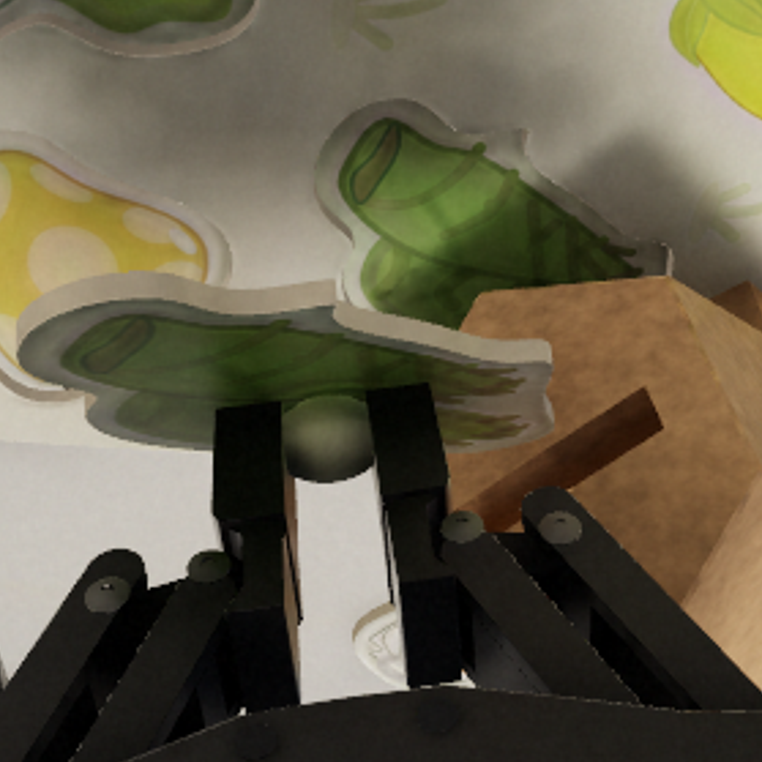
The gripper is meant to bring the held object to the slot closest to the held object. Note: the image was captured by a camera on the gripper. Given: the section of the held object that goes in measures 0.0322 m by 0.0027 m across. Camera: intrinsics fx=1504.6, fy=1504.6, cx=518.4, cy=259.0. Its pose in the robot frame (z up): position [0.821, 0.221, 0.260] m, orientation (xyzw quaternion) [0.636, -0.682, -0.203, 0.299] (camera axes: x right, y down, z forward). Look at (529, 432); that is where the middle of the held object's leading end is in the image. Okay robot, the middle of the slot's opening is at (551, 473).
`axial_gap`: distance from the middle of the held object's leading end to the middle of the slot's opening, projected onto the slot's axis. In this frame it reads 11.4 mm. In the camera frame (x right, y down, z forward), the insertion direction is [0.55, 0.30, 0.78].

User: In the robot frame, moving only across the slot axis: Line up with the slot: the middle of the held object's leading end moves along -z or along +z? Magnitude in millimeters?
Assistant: +z, 1.3 mm
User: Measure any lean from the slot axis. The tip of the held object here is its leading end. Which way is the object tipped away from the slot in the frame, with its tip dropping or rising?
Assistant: rising
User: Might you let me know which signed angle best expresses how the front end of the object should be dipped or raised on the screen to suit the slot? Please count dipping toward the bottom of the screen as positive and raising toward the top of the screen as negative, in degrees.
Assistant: +4°
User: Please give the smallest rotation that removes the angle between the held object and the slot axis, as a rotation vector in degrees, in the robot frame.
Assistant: [-1, 3, -2]
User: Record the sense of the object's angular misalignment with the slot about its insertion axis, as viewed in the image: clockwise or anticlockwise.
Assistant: clockwise
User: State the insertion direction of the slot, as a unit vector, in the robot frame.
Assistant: [-0.75, -0.59, -0.30]
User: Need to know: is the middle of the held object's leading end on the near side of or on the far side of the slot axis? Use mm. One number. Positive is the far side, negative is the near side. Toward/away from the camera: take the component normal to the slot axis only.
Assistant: -2.1
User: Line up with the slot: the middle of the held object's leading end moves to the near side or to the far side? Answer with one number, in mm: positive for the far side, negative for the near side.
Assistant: 2.1
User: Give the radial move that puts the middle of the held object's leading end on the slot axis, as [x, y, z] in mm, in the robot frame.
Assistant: [-3.1, 3.3, 1.3]
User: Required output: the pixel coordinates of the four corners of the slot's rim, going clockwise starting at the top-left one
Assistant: (446, 514), (644, 384), (664, 428), (462, 558)
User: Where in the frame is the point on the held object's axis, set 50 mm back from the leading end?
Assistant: (275, 368)
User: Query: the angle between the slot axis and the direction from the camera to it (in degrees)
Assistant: 34°
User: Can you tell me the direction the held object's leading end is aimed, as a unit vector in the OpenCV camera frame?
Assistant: [0.56, 0.23, 0.79]
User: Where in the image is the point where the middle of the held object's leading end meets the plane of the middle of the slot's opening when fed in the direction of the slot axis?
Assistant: (572, 449)
